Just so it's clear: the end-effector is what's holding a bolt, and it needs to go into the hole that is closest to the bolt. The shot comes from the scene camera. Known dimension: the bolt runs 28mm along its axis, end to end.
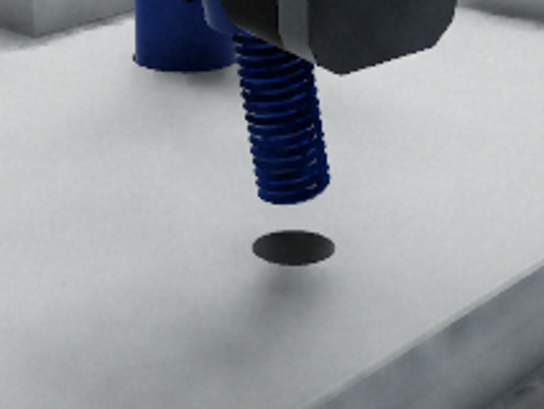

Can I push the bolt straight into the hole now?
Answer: Not yet. Swing the bolt's back end 8 degrees right and 4 degrees away from the camera, pivoting on its leading end. Shift the bolt 0.6 mm away from the camera. Then guide it straight in.
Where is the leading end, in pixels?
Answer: [294, 189]
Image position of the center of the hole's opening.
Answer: [293, 246]
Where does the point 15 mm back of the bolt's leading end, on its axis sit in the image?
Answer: [274, 61]
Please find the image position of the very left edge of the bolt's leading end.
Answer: [257, 193]
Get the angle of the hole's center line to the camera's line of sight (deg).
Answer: 66 degrees
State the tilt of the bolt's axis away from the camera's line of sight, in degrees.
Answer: 64 degrees
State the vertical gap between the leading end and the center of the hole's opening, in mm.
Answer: 7.0 mm
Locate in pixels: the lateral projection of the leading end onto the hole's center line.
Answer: [294, 187]
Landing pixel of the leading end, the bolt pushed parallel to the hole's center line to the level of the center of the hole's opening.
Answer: [294, 248]
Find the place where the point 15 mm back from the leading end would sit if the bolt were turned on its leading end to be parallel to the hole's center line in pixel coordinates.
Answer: [295, 56]
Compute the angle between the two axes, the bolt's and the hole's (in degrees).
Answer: 9 degrees
